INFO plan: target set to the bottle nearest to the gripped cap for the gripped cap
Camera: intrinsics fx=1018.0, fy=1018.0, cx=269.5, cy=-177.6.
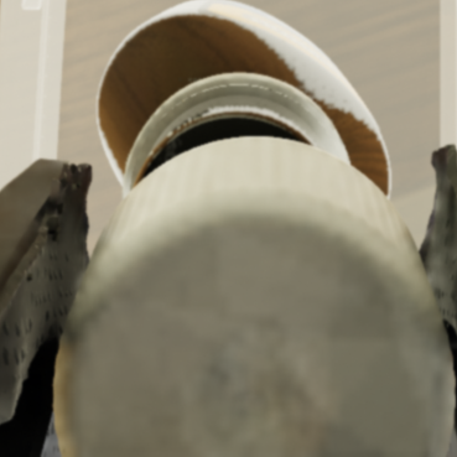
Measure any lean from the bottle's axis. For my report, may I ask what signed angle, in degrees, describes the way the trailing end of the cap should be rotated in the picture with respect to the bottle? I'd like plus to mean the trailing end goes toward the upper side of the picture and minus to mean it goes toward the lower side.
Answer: +4.1°

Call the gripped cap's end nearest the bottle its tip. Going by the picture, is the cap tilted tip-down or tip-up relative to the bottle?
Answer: tip-up

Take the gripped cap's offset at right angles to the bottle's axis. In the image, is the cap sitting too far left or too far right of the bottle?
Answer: Right

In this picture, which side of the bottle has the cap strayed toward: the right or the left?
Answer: It has strayed toward the right.
